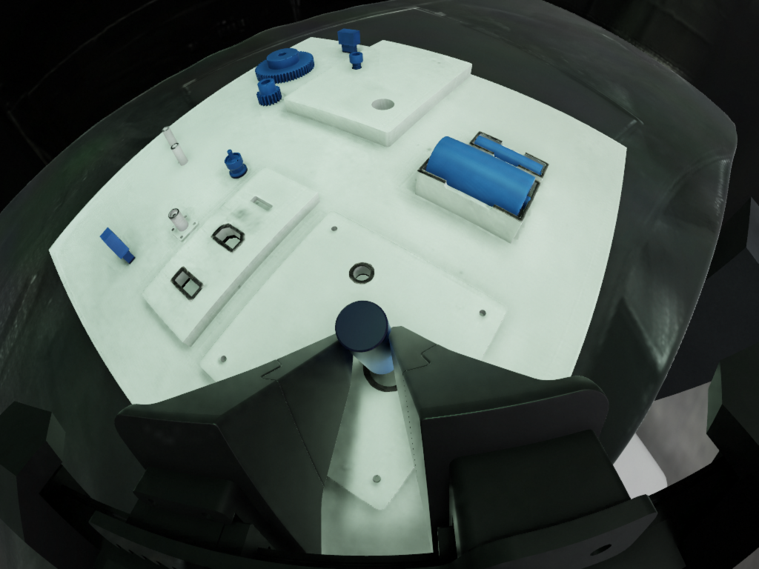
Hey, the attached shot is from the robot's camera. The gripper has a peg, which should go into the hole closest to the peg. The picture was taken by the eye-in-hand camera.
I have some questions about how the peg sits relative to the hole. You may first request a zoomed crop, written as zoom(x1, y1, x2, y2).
zoom(320, 300, 440, 420)
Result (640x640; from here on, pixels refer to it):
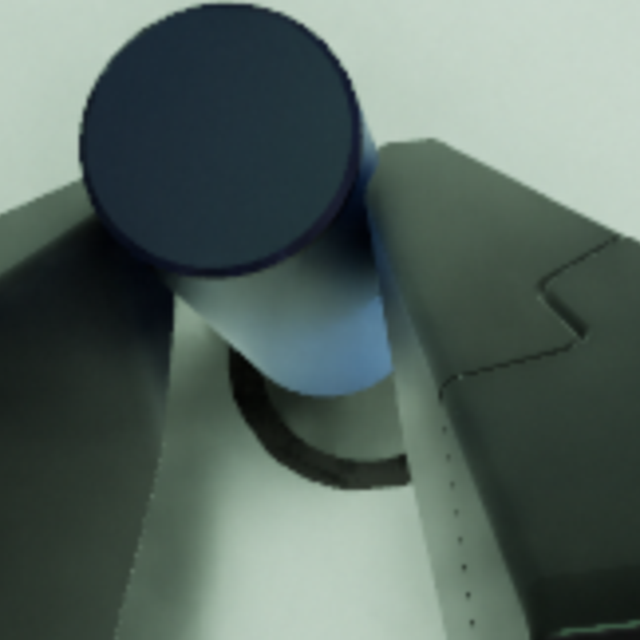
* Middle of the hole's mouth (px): [365, 359]
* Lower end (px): [328, 300]
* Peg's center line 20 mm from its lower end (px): [293, 248]
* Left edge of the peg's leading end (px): [231, 302]
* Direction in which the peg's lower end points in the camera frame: [0.13, 0.39, 0.91]

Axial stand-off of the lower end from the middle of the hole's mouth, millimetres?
Hard to tell when looking along the axis: probably 0 to 14 mm. A side view would settle it.
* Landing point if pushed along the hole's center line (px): [329, 313]
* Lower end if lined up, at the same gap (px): [365, 348]

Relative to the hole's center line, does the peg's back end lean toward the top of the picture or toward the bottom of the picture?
Down

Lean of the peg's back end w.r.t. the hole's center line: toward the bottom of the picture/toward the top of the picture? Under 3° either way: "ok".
Down

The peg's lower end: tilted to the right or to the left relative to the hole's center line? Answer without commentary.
Right

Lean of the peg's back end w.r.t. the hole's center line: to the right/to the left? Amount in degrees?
6° left

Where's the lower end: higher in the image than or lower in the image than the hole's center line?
Higher

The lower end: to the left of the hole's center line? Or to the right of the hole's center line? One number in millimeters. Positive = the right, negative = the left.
-3.0

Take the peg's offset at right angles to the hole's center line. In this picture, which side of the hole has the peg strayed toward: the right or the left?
It has strayed toward the left.
